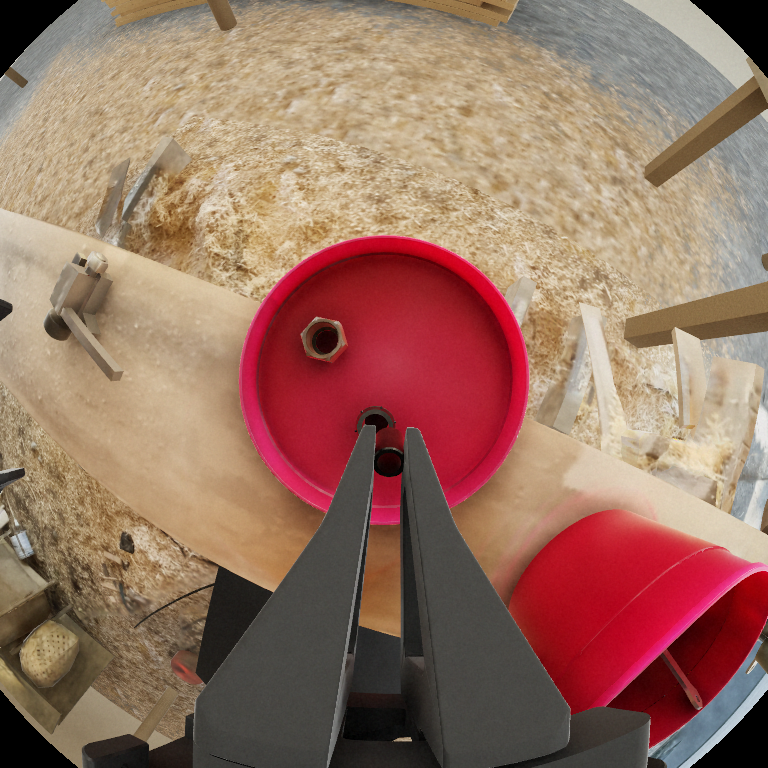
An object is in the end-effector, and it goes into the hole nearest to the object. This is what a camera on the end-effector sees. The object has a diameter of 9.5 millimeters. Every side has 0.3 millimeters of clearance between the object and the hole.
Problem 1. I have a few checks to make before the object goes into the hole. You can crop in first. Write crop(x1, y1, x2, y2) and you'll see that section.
crop(330, 390, 430, 490)
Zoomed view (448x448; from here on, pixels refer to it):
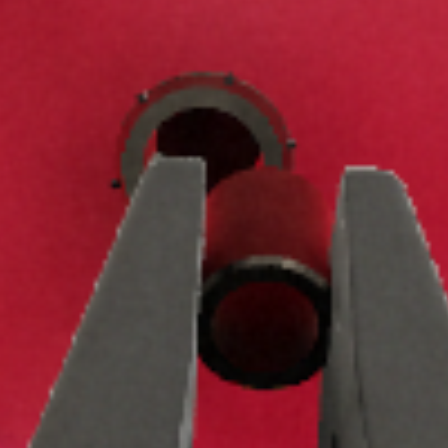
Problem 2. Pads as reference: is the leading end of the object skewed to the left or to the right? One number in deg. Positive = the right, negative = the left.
0
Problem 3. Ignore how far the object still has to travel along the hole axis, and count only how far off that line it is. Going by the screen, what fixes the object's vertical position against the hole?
Bring it higher
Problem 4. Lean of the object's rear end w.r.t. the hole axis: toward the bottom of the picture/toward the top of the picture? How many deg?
15 degrees down
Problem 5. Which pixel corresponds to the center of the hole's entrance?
(202, 167)
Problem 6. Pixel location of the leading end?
(265, 227)
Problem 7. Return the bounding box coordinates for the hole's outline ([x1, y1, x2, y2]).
[142, 107, 263, 226]
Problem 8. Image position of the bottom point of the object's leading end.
(265, 287)
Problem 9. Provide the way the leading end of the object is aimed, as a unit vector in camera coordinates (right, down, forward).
[0.01, -0.26, 0.97]
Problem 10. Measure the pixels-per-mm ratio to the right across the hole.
11.9
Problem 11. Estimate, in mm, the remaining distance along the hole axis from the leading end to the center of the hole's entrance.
Hard to tell when looking along the axis: roughly 12 to 26 mm. A side view would help.
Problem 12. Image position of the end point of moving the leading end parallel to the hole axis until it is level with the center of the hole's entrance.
(263, 184)
